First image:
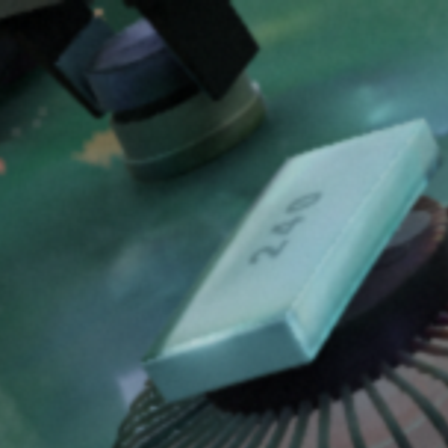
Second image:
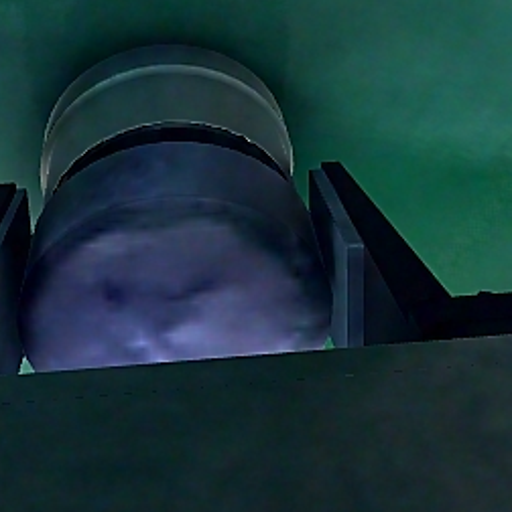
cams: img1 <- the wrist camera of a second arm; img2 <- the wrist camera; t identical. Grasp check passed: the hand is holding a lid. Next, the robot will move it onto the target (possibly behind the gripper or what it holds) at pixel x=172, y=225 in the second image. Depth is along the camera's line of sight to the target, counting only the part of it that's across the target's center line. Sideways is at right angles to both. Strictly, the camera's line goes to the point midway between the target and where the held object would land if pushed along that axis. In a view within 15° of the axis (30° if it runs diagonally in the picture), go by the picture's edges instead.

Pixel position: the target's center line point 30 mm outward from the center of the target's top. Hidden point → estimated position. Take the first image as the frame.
[148, 32]
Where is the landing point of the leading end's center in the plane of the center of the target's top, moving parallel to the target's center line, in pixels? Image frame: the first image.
[178, 84]
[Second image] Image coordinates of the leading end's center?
[175, 259]
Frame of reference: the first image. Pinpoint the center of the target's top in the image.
[173, 87]
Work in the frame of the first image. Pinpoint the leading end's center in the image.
[171, 69]
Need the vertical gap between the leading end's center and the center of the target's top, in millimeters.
8.4 mm
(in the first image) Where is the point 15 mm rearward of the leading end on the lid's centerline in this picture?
[158, 41]
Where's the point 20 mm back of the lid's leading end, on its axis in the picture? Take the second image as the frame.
[177, 329]
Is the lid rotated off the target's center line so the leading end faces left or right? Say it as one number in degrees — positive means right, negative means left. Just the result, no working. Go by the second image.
+1.7
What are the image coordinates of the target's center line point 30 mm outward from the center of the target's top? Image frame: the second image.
[181, 327]
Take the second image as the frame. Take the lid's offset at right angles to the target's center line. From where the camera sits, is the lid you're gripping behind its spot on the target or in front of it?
Behind
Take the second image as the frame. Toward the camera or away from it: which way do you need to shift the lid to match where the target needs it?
Toward
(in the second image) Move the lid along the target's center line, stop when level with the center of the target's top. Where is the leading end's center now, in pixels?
[173, 234]
